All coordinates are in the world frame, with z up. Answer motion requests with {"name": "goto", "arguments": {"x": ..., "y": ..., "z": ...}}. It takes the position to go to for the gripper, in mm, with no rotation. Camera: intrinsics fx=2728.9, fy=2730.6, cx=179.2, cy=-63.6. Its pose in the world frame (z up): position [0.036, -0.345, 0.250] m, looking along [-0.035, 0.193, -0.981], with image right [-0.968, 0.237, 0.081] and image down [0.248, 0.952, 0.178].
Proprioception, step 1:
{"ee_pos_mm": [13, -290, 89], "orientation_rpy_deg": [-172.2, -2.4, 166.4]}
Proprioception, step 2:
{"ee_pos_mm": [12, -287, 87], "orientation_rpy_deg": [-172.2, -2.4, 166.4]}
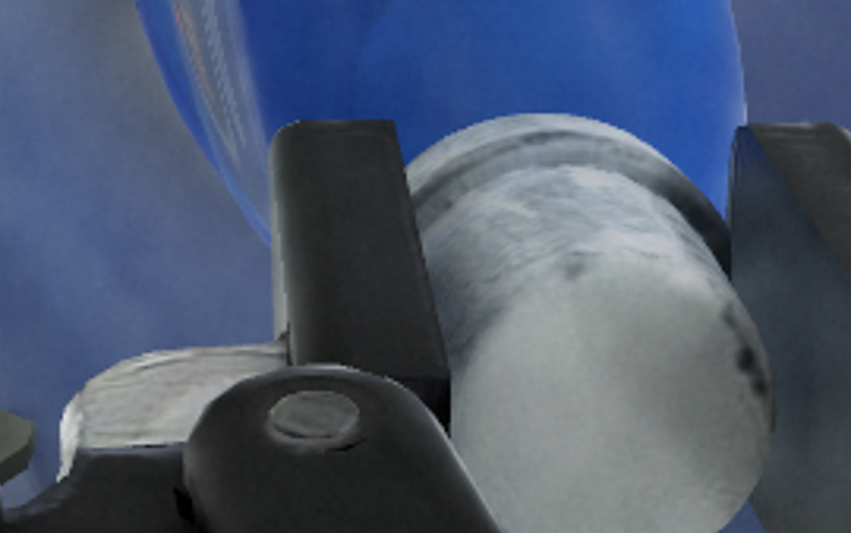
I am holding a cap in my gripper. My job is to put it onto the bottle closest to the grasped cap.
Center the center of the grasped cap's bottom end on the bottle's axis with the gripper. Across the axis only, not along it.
{"name": "goto", "arguments": {"x": 5, "y": -286, "z": 87}}

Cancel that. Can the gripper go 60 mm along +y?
{"name": "goto", "arguments": {"x": 12, "y": -227, "z": 87}}

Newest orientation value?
[-172.2, -2.4, 166.4]
